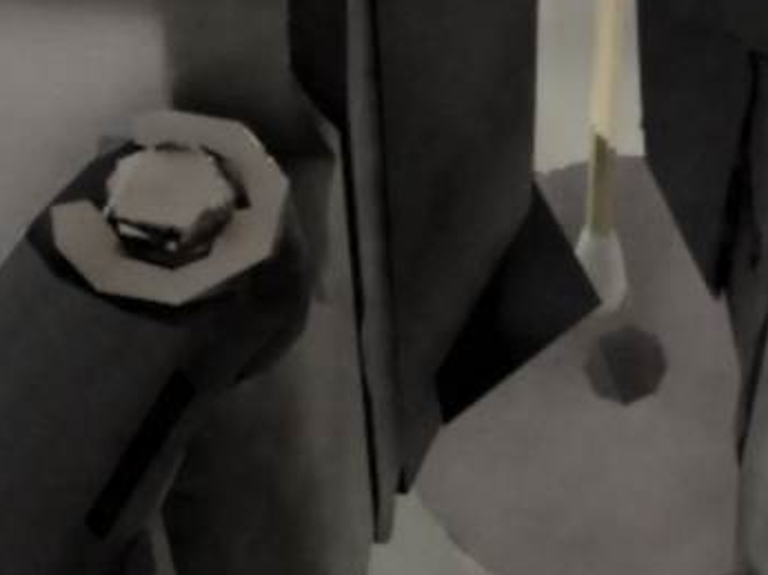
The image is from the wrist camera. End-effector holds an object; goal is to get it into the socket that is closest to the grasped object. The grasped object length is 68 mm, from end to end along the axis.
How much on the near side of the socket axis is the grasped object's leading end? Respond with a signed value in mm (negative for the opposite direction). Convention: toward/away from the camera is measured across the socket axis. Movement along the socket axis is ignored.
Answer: -4
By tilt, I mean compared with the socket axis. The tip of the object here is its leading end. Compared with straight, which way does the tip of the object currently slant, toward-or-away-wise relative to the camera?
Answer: Toward the camera
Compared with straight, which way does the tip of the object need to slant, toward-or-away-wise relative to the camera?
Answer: Away from the camera
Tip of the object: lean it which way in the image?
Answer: Right
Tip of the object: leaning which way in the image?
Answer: Left
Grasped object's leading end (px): [594, 324]
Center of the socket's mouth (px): [626, 365]
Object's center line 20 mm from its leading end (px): [602, 169]
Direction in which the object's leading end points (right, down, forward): [-0.06, 0.68, 0.73]
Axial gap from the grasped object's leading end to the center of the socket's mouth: 1 mm
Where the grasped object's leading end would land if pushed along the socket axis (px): [596, 330]
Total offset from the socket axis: 4 mm
